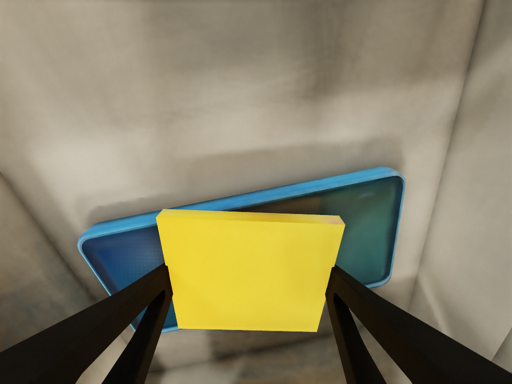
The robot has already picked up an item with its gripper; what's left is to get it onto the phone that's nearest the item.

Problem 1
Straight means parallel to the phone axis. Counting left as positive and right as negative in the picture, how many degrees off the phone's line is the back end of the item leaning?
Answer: 7°

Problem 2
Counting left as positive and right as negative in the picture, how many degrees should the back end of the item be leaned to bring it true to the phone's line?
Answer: -7°

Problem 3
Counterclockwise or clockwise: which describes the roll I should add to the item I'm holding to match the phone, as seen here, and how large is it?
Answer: Counterclockwise, 11°.

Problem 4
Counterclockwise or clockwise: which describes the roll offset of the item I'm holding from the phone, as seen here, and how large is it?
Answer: Clockwise, 11°.

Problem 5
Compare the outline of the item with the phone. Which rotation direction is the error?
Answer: Clockwise

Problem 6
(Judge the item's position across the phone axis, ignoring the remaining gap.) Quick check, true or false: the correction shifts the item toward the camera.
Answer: False

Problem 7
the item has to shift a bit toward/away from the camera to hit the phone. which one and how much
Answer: away, 2 mm

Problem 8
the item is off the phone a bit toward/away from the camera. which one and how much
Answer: toward, 2 mm

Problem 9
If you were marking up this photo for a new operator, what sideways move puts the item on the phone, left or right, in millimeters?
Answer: Right, 5 mm

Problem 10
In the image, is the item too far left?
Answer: Yes
